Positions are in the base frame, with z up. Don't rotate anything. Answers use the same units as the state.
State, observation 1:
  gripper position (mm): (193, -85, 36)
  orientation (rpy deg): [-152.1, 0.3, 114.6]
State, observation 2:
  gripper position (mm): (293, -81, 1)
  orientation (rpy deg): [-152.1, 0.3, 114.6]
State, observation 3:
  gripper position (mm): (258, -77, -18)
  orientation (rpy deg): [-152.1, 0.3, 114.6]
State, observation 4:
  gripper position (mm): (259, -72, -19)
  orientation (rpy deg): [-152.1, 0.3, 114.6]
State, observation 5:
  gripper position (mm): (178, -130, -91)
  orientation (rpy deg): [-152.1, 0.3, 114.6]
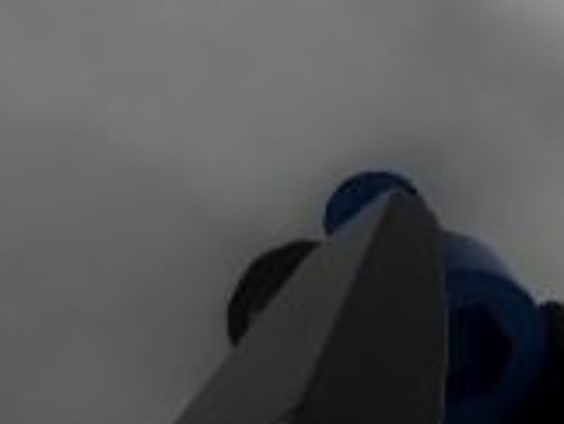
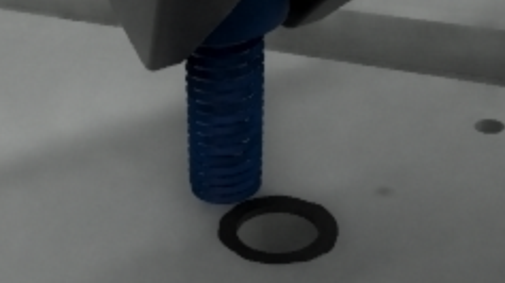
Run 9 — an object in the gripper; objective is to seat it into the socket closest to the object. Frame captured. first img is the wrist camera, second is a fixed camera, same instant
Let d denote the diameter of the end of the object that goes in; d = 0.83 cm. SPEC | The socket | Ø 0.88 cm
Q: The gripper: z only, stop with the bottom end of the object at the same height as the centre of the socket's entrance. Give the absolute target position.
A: (178, -130, -91)
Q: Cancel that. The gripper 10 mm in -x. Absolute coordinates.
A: (168, -130, -91)
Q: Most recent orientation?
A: [-152.1, 0.3, 114.6]
